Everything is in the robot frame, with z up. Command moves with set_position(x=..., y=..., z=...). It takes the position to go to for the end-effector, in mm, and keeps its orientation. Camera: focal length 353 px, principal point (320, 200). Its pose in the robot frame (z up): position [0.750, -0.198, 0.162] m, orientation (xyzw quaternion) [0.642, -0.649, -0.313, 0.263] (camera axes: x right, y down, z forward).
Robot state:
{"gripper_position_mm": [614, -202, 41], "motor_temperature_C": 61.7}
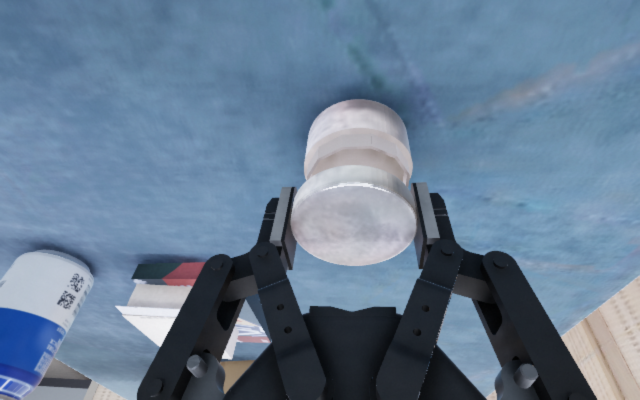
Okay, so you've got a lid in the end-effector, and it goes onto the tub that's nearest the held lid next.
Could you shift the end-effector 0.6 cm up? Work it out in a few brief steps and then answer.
Now at [614, -202, 41]
Move by [0, 0, 6]
x: 614 + 0 = 614
y: -202 + 0 = -202
z: 41 + 6 = 47
Final answer: set_position(x=614, y=-202, z=47)
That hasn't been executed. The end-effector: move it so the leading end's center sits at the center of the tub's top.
set_position(x=617, y=-204, z=27)
